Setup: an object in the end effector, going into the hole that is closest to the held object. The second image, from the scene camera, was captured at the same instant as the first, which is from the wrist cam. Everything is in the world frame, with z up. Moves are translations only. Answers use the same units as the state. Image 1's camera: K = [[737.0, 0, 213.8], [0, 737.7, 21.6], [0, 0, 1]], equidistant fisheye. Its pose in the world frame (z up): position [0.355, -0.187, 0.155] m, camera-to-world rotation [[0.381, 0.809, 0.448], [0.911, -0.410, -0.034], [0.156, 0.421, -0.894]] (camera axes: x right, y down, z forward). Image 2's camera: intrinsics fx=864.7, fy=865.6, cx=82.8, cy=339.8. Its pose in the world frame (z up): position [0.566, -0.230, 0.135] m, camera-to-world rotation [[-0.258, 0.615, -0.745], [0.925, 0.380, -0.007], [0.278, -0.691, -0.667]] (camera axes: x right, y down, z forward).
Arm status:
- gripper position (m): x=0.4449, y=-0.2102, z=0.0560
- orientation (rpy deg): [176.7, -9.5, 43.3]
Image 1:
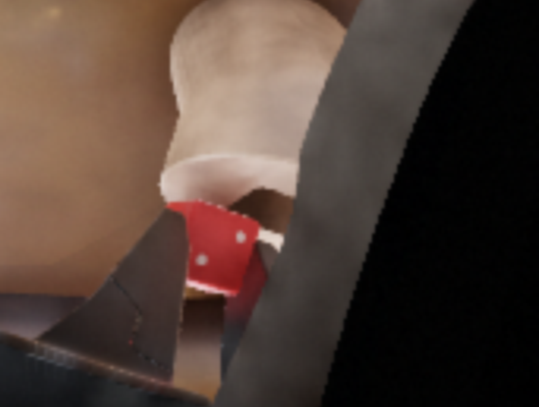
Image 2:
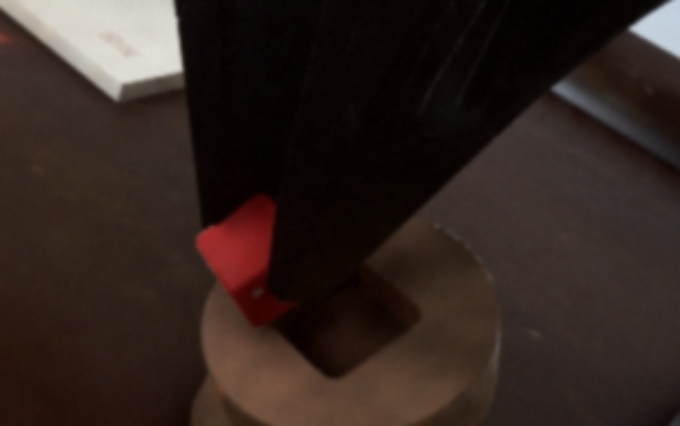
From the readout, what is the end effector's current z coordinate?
0.0560
